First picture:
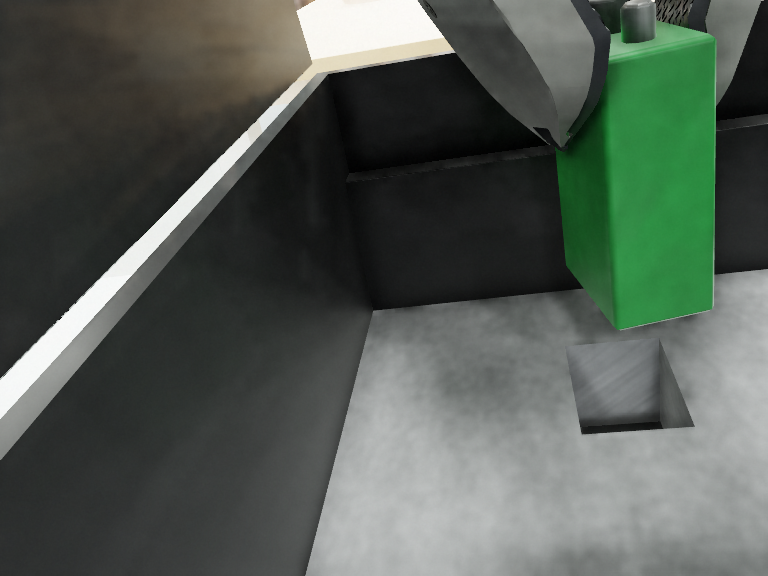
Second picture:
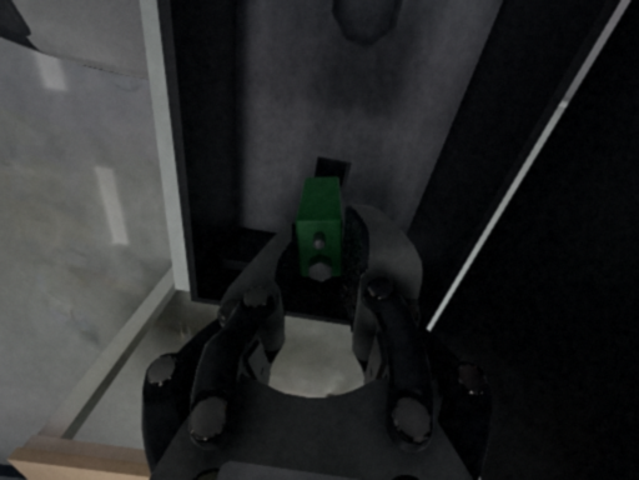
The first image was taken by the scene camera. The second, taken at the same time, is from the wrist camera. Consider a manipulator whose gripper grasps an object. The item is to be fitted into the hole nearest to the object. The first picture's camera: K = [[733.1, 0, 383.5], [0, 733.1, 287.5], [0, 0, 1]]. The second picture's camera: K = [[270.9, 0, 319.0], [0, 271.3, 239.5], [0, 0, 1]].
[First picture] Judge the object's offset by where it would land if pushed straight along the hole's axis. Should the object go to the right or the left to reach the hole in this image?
The left
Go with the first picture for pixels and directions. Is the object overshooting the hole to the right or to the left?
right
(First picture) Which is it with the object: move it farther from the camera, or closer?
Move it closer to the camera, 4 mm.
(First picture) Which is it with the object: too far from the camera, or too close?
Too far from the camera, 4 mm.
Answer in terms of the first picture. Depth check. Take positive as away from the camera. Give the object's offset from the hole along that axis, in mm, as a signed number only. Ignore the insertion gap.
+4
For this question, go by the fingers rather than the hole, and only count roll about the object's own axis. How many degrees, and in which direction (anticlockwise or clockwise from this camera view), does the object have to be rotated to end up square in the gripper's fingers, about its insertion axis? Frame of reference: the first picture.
2°, clockwise
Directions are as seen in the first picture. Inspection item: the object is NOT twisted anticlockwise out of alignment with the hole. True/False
False
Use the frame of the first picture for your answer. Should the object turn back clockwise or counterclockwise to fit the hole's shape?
clockwise
